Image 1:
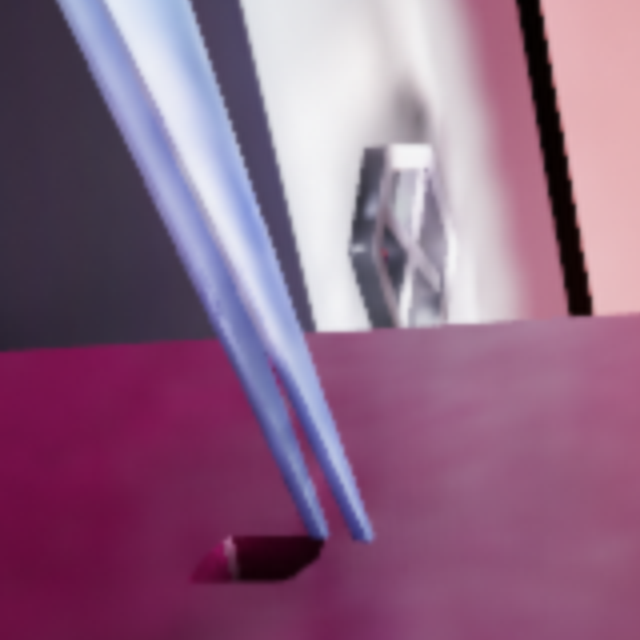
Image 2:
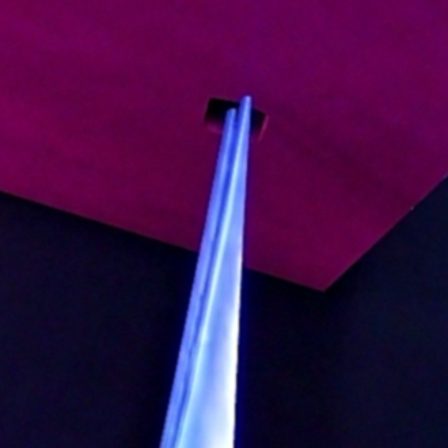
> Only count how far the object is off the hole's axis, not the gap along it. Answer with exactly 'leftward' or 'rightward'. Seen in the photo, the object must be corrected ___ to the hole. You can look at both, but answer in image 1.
leftward
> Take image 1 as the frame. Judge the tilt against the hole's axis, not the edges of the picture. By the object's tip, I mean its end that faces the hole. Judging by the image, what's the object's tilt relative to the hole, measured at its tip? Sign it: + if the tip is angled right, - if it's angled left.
8°
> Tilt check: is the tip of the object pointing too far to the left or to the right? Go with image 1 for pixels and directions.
right
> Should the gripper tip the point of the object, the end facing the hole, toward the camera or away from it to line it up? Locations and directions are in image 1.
Toward the camera
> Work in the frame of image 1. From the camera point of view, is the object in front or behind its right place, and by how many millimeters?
In front, 2 mm
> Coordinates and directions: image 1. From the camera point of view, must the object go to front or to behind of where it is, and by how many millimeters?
To behind, 2 mm
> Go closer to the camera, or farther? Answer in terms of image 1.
Farther.
